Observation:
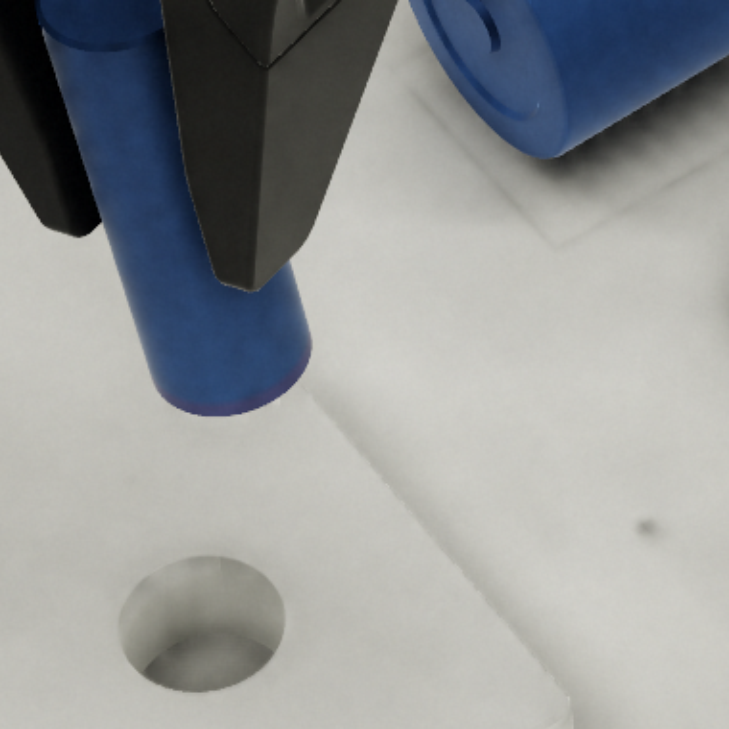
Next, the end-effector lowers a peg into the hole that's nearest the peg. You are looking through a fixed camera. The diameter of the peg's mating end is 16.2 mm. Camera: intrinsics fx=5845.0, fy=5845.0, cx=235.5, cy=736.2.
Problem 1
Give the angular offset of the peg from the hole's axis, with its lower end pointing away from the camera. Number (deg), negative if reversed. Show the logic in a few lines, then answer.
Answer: Lower end at (232, 359)
30 mm back along its center line: (164, 141)
If it were straight, that would be at (202, 159)
The difference has a component of 26.1 px farther from the camera
At about 8.23 px/mm, that's 26.1 / 8.23 = 3.2 mm
Its top leans asin(3.2 / 30) = 6° that way, so its lower end points closer to the camera
=> -6

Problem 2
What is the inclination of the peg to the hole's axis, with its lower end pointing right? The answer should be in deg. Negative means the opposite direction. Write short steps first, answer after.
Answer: Lower end at (232, 359)
30 mm back along its center line: (164, 141)
If it were straight, that would be at (202, 159)
The difference has a component of 35.1 px left
At about 10.77 px/mm, that's 35.1 / 10.77 = 3.3 mm
Its top leans asin(3.3 / 30) = 6° that way, so its lower end points right
=> 6

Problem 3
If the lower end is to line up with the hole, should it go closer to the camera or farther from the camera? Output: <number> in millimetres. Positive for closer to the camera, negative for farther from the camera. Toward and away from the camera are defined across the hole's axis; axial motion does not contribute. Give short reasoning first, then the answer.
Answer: Lower end at (232, 359), hole at (201, 622)
Gap along the axis ≈ 33.2 mm
Pushed straight in, it lands at (262, 560)
Its miss has a component of 51.6 px farther from the camera
Scale that way ≈ 7.97 px/mm
Offset = 51.6 / 7.97 = 6.5 mm
=> 6.5
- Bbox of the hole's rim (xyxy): [118, 555, 284, 691]
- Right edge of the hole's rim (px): (284, 609)
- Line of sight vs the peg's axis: 45°
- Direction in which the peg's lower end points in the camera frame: [0.21, 0.63, 0.75]
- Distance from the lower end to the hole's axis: 9.6 mm
